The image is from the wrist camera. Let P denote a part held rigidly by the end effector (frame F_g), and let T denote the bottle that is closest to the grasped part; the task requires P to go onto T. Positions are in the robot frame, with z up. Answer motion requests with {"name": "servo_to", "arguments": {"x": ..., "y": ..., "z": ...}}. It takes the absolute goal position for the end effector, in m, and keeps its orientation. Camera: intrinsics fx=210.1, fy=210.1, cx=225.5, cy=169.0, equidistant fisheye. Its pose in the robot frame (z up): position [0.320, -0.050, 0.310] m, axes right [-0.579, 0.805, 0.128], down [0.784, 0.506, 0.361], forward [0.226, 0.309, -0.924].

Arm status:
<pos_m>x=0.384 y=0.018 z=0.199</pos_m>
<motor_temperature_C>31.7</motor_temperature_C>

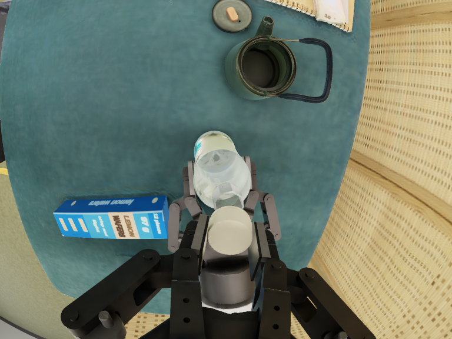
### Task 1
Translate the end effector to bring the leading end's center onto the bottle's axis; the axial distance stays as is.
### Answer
{"name": "servo_to", "arguments": {"x": 0.380, "y": 0.017, "z": 0.199}}
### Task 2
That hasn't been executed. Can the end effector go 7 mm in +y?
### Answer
{"name": "servo_to", "arguments": {"x": 0.384, "y": 0.025, "z": 0.199}}
